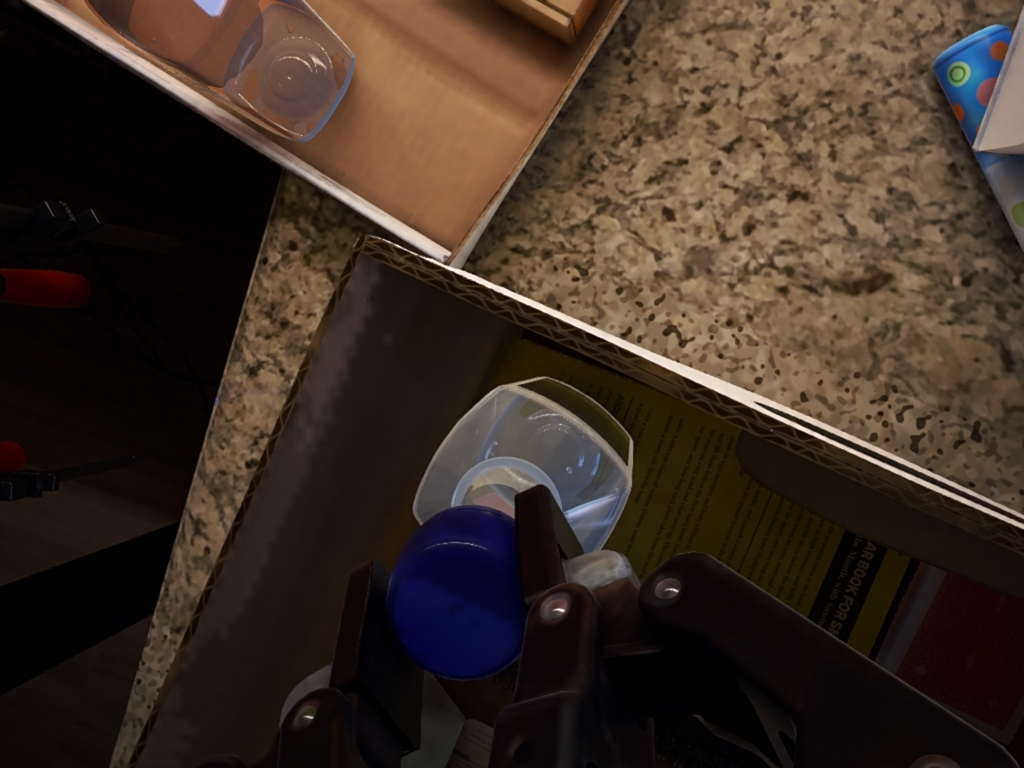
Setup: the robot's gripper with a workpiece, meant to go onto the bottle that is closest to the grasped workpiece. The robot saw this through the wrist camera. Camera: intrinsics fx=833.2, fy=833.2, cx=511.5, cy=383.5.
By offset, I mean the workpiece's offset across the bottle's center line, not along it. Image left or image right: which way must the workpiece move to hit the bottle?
Image left
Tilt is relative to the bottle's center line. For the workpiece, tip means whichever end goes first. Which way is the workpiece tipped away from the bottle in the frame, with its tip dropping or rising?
rising
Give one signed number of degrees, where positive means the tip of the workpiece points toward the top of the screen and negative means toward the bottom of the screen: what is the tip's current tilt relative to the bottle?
7
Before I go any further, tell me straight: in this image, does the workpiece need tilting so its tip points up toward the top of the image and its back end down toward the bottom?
No
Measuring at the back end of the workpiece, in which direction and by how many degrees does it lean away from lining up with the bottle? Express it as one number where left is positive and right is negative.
-4°
